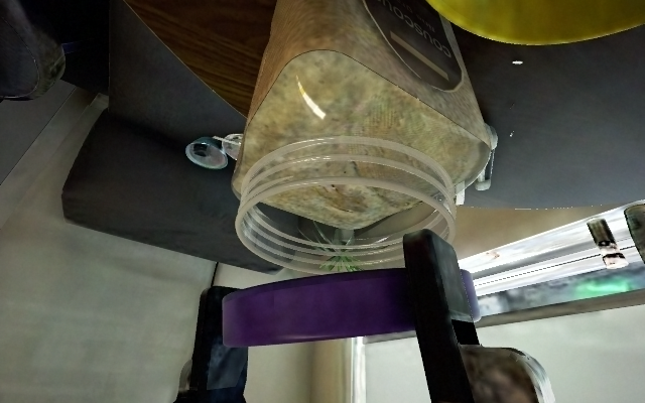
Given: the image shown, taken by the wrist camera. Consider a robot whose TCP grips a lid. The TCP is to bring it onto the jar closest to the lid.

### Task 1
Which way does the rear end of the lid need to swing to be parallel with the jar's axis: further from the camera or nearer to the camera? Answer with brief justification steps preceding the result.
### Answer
Leading end at (346, 290)
10 mm back along its center line: (349, 316)
If it were straight, that would be at (346, 315)
The difference has a component of 1.0 px further from the camera
At about 0.56 px/mm, that's 1.0 / 0.56 = 1.8 mm
Its rear end leans asin(1.8 / 10) = 10° that way, so its leading end points nearer to the camera
Final answer: nearer

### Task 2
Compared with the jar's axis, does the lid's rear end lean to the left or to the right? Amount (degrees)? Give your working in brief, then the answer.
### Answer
Leading end at (346, 290)
10 mm back along its center line: (349, 316)
If it were straight, that would be at (346, 315)
The difference has a component of 3.3 px to the right
At about 2.56 px/mm, that's 3.3 / 2.56 = 1.3 mm
Its rear end leans asin(1.3 / 10) = 7° that way, so its leading end points to the left
Final answer: 7° right

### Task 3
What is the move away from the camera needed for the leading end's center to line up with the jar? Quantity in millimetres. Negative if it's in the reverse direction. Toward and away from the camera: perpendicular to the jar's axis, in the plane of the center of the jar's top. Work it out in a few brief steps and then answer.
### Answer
Leading end at (346, 290), jar at (343, 242)
Gap along the axis ≈ 17.6 mm
Pushed straight on, it lands at (346, 249)
Its miss has a component of 7.2 px further from the camera
Scale that way ≈ 0.96 px/mm
Offset = 7.2 / 0.96 = 7.5 mm
Final answer: -7.5
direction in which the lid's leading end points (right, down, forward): [-0.09, -0.92, 0.38]
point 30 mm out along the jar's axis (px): (342, 318)
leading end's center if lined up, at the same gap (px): (342, 284)
